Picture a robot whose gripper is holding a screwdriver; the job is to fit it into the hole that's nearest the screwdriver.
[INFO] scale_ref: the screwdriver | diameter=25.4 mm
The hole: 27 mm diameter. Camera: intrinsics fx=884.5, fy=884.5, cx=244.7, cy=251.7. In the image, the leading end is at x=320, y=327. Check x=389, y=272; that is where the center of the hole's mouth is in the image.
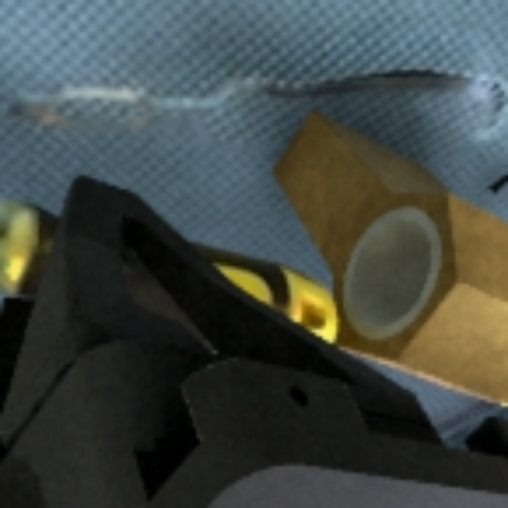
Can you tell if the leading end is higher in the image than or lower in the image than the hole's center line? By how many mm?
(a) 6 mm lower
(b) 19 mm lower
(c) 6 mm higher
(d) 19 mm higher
b
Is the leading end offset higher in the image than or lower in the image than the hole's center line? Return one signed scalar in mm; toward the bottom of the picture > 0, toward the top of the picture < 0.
19
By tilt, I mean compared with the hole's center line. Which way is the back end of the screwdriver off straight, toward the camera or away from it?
Toward the camera, by 6°.
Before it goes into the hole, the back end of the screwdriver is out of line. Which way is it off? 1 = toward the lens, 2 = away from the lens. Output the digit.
1
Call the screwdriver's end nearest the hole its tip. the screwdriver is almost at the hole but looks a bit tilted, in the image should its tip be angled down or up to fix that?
its tip should be angled down.
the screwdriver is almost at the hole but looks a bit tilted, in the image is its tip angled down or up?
its tip is angled up.
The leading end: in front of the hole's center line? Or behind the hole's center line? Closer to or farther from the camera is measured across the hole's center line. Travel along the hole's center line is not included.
behind
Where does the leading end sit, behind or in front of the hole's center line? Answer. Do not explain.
behind
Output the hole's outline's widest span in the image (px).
114
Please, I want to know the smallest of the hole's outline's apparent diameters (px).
73
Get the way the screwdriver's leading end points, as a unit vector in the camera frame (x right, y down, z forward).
[0.78, 0.23, 0.58]
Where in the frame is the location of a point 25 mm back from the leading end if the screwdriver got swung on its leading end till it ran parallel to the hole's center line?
x=238, y=297
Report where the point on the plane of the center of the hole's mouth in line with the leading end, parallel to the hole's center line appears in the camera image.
x=329, y=331
